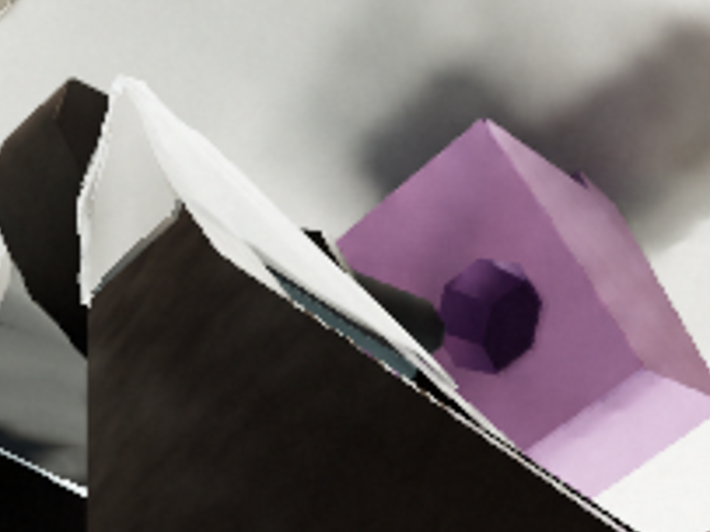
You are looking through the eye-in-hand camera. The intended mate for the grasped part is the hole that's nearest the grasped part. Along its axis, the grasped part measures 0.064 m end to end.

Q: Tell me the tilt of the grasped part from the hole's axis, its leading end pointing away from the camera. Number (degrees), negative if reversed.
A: +6.5
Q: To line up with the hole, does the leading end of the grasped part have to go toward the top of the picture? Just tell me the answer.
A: Yes
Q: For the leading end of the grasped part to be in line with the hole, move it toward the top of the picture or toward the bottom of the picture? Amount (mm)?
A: 4.3 mm up
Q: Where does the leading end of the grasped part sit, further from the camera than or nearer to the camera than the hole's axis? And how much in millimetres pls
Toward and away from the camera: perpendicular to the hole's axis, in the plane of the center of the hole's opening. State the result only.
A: 5.4 mm further
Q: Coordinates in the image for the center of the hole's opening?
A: [487, 315]
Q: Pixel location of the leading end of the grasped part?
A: [425, 334]
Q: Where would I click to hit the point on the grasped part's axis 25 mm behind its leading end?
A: [319, 299]
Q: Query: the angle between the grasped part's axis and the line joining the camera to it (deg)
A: 24.5
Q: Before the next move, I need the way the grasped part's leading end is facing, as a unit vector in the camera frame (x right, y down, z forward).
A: [0.45, 0.12, 0.89]
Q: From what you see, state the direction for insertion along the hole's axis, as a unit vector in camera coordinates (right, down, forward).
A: [0.54, 0.15, 0.83]
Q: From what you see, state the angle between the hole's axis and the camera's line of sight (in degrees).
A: 28.6
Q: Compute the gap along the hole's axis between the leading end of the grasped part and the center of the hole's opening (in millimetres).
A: 2.1
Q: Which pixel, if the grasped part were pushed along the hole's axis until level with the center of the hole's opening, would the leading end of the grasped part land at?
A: [434, 337]
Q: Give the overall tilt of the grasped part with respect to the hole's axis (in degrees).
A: 6.5
